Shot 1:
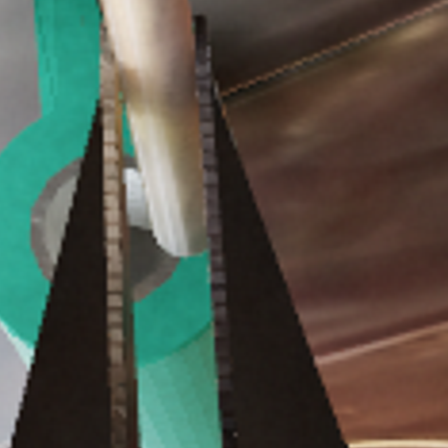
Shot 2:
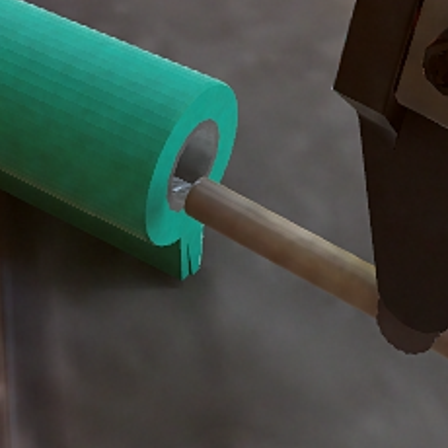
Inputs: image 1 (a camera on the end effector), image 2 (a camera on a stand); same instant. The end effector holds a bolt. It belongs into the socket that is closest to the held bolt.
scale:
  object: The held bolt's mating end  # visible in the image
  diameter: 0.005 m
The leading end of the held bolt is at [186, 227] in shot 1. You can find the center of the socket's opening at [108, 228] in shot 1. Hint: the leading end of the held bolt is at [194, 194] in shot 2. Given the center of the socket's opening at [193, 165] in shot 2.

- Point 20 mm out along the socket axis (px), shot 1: [71, 136]
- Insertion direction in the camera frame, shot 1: [0.19, 0.41, 0.89]
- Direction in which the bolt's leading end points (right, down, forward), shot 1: [0.16, 0.47, 0.87]
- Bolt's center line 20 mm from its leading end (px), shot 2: [348, 278]
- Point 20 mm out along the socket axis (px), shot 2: [343, 232]
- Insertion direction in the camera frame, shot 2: [-0.82, -0.33, 0.46]
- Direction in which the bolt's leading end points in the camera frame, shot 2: [-0.81, -0.39, 0.45]
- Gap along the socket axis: 0.0038 m
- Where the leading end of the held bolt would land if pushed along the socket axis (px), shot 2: [166, 181]
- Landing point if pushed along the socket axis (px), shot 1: [191, 242]
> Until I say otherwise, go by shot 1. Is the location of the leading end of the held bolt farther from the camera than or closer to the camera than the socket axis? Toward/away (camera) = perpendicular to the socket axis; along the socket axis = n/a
Closer
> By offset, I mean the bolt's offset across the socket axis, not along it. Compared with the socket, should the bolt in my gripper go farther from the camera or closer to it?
It should go farther from the camera.
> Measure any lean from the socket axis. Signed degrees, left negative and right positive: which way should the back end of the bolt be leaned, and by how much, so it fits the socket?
-2°
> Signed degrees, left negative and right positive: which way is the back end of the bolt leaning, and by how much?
+2°
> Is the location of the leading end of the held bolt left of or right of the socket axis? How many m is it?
Right, 0.0055 m
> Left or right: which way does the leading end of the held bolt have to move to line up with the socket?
Left
